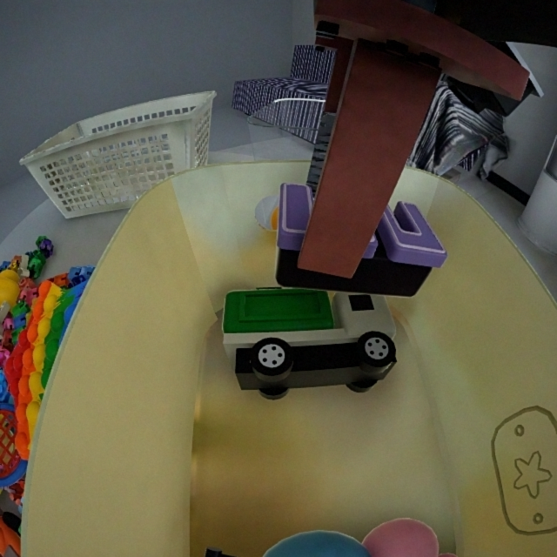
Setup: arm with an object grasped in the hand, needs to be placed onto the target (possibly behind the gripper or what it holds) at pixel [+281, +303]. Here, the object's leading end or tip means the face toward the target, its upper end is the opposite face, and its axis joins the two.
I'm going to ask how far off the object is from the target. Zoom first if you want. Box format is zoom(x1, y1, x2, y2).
zoom(160, 110, 450, 400)
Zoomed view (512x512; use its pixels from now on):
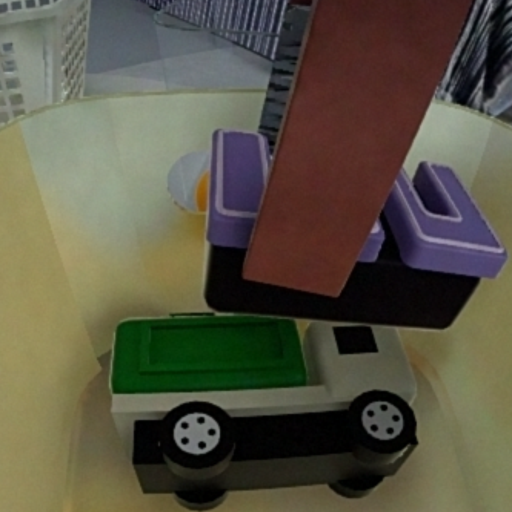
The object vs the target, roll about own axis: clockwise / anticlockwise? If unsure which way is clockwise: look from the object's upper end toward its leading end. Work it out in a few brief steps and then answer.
Across its leading end, its midline runs from (206, 263) to (429, 287)
Matched to the target, that would run from (206, 269) to (426, 282)
So it's rolled about 4° clockwise
Final answer: clockwise
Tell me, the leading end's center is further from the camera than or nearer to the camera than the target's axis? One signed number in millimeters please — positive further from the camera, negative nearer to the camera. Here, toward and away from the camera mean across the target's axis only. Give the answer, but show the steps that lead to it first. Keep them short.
Leading end at (325, 275), target at (215, 342)
Gap along the axis ≈ 26.3 mm
Pushed straight on, it lands at (310, 337)
Its miss has a component of 16.0 px further from the camera
Scale that way ≈ 2.6 px/mm
Offset = 16.0 / 2.6 = 6.2 mm
Final answer: 6.2
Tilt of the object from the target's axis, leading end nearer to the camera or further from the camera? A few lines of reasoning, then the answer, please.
Leading end at (325, 275)
10 mm back along its center line: (335, 246)
If it were straight, that would be at (331, 247)
The difference has a component of 1.1 px further from the camera
At about 2.56 px/mm, that's 1.1 / 2.56 = 0.4 mm
Its upper end leans asin(0.4 / 10) = 2° that way, so its leading end points nearer to the camera
Final answer: nearer
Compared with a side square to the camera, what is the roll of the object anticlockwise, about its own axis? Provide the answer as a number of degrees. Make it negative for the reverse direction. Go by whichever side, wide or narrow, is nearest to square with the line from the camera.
22
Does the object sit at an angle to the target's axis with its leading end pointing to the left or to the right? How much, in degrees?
6 degrees left
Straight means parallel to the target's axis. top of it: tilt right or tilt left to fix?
left
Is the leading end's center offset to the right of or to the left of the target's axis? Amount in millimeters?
28.5 mm right
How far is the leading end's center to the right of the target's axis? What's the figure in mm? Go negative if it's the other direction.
28.5
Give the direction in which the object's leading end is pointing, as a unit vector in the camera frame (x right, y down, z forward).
[-0.10, 0.70, 0.71]
